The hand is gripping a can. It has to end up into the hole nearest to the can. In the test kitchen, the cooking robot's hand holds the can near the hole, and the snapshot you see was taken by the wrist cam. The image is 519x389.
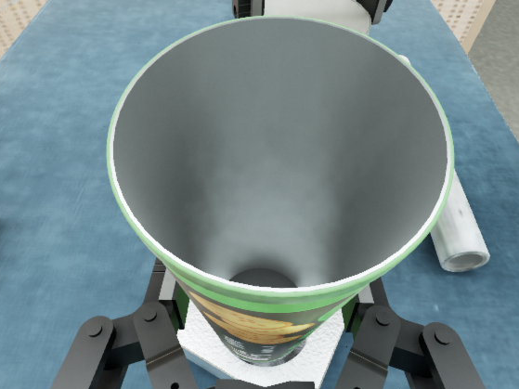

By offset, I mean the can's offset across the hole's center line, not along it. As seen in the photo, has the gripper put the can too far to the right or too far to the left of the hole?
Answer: It has put it too far to the left.
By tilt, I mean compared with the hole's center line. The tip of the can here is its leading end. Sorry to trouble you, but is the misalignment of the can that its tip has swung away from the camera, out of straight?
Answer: Yes
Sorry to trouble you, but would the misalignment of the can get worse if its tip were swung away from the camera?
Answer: Yes
